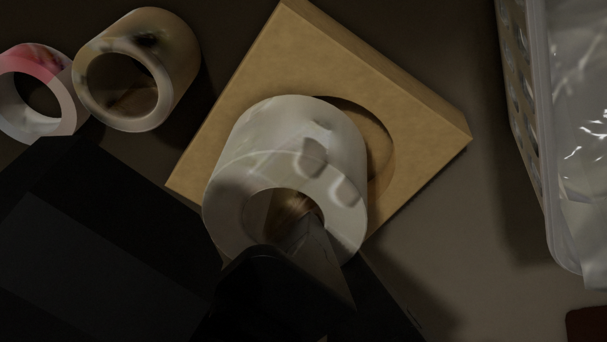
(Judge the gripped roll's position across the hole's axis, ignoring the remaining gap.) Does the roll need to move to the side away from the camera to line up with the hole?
Yes

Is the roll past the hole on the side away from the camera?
No

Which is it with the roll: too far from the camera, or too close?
Too close to the camera, 4 mm.

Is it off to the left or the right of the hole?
left
